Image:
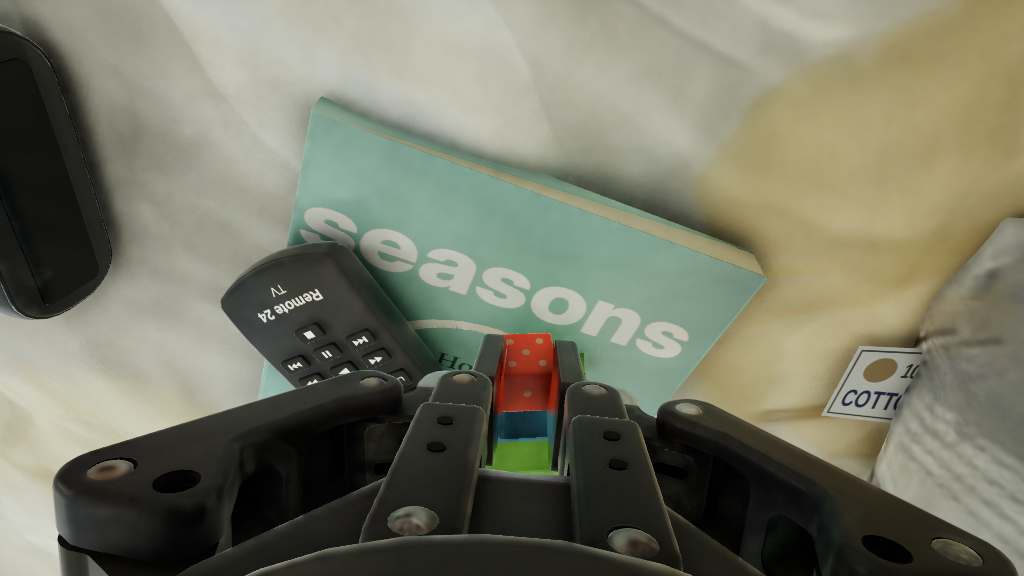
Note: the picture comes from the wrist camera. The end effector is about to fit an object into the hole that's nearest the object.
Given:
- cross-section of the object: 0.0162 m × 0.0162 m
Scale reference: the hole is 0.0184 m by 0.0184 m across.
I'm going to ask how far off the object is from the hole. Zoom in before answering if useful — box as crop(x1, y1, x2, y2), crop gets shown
crop(440, 320, 630, 510)
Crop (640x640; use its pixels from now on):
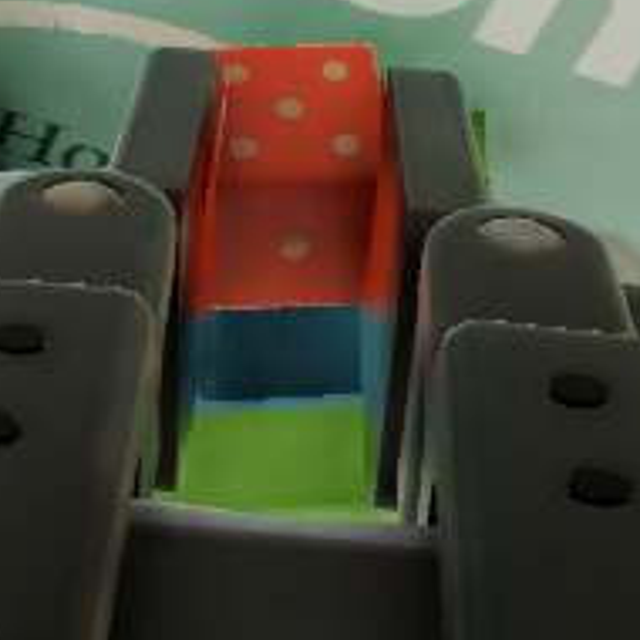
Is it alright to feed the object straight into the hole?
Not yet. Swing the object's tail end 16° left and 9° to the near side, pivoting on its leading end. Twist it 7° clockwise, as seen from its tail end. Move the object 1 mm left and 3 mm to the far side. Then push it straight in.
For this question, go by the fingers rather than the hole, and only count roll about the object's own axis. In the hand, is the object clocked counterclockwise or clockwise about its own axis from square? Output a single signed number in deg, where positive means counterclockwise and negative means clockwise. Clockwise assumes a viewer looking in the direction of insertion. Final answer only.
+9
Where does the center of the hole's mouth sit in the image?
(292, 306)
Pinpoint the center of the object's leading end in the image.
(280, 239)
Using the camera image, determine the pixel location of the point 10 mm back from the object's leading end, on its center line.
(286, 160)
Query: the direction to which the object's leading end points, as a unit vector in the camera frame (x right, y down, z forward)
[-0.04, 0.77, 0.63]
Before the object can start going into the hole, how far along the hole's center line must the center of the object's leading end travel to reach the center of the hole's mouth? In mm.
20 mm
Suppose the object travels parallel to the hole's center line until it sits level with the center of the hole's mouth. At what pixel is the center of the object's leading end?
(313, 334)
